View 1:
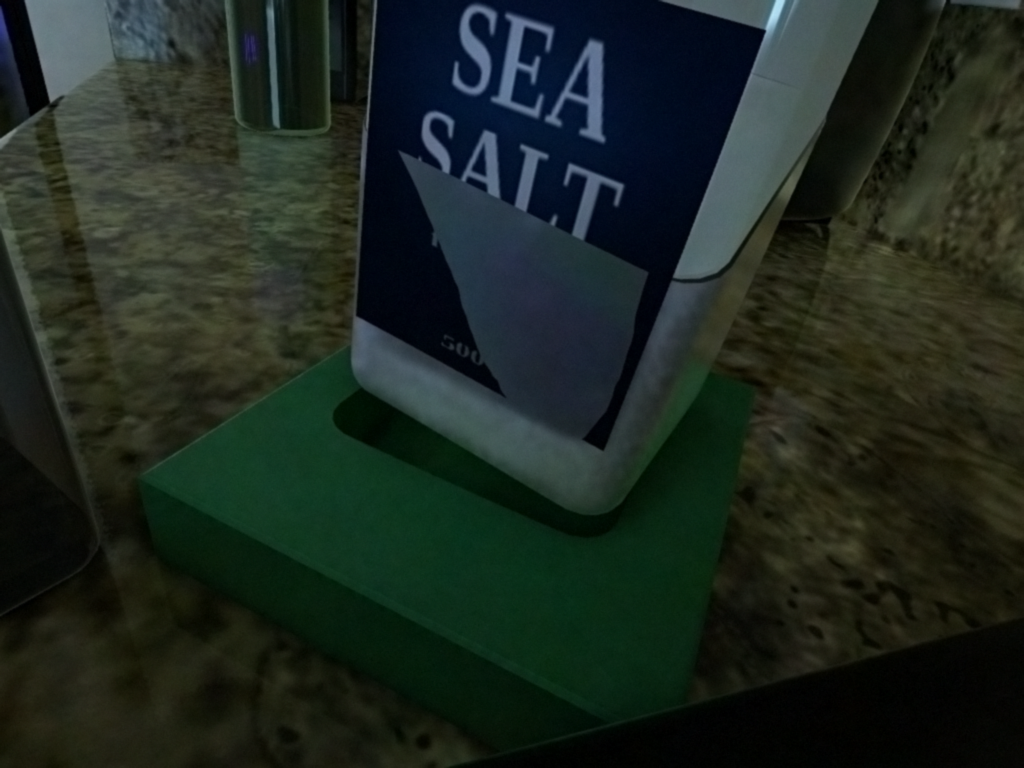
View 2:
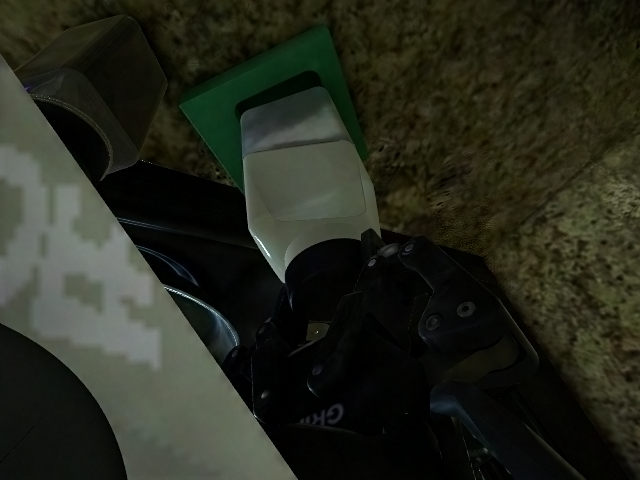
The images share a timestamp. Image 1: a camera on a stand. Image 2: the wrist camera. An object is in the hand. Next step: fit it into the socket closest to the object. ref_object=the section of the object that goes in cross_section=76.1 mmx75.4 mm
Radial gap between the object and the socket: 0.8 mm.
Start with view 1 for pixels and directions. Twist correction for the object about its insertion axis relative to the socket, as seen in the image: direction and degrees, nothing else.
counterclockwise 6.8°
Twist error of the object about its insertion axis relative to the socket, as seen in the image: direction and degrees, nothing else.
clockwise 6.8°
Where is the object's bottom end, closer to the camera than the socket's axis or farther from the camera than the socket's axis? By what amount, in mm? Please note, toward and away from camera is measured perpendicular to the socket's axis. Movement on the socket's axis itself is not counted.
1.8 mm closer
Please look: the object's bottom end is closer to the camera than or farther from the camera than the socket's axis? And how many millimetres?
1.8 mm closer
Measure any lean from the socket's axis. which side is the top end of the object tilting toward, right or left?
right
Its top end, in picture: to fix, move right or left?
left
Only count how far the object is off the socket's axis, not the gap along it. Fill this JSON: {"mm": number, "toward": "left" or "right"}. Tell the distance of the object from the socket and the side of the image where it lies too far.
{"mm": 4.3, "toward": "right"}
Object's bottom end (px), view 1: (534, 387)
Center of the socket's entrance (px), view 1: (516, 403)
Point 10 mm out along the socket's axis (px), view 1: (521, 373)
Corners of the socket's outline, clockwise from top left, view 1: (312, 423), (462, 312), (678, 386), (604, 550)
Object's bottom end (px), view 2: (293, 136)
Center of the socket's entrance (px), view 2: (291, 127)
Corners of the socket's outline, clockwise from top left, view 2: (228, 107), (315, 65), (345, 145), (271, 177)
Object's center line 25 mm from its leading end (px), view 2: (298, 152)
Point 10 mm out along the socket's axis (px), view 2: (292, 133)
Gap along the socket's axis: 7.2 mm
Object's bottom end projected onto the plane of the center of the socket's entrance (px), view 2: (292, 132)
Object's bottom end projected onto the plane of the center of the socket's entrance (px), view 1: (530, 409)
